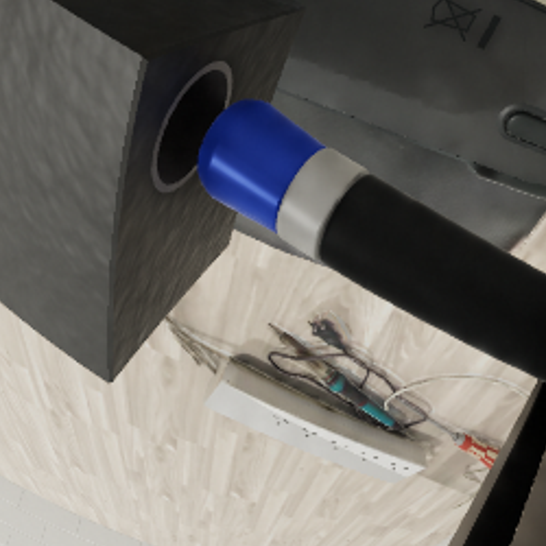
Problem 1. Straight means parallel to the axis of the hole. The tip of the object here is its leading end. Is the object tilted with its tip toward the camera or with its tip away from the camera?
It's tilted 8° with its tip away from the camera.
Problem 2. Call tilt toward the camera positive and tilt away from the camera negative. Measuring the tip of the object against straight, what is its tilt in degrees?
-8°
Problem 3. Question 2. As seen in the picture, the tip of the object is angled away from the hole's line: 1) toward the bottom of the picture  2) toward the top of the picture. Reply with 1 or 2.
2
